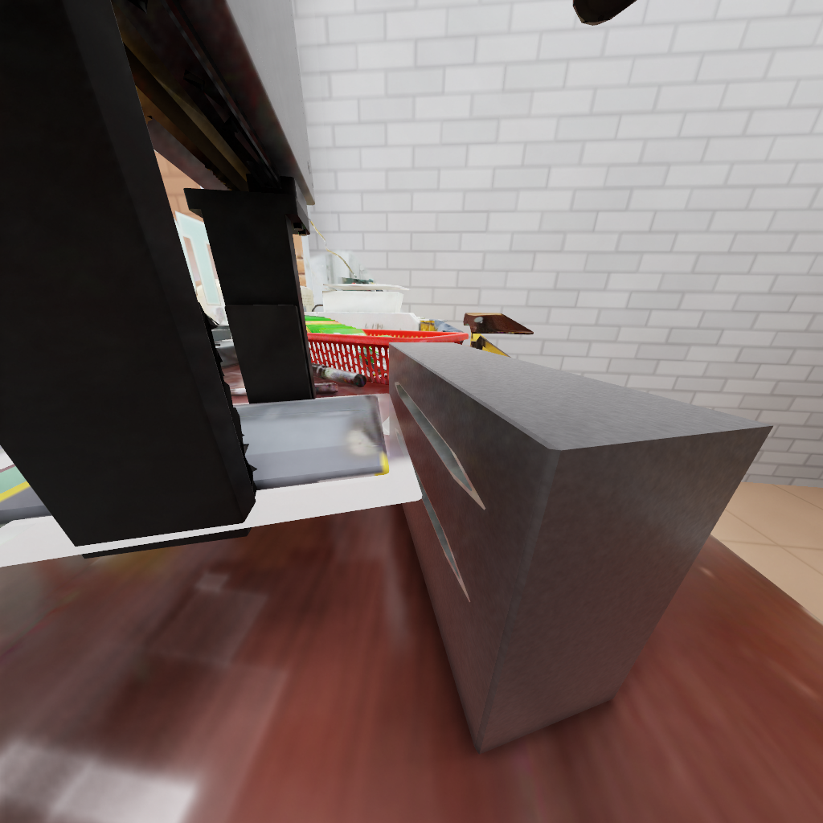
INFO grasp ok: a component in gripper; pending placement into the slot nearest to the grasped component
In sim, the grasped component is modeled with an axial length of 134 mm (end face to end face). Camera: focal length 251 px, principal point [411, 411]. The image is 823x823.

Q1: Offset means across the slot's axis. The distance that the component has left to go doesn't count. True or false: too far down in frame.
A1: True

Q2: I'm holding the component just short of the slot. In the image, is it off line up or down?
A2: down

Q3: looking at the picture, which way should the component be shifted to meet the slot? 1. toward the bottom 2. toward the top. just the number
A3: 2

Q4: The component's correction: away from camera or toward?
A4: Toward the camera.

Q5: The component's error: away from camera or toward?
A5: Away from the camera.

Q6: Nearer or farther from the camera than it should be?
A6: farther

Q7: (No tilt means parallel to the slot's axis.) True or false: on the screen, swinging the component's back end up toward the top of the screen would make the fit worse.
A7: False

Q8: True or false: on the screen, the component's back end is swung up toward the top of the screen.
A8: False

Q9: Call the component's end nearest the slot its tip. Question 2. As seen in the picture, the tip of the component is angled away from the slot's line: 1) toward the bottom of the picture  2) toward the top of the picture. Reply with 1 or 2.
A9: 2

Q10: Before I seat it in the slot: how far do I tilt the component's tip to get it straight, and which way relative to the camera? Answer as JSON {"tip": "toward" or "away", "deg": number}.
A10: {"tip": "away", "deg": 4}
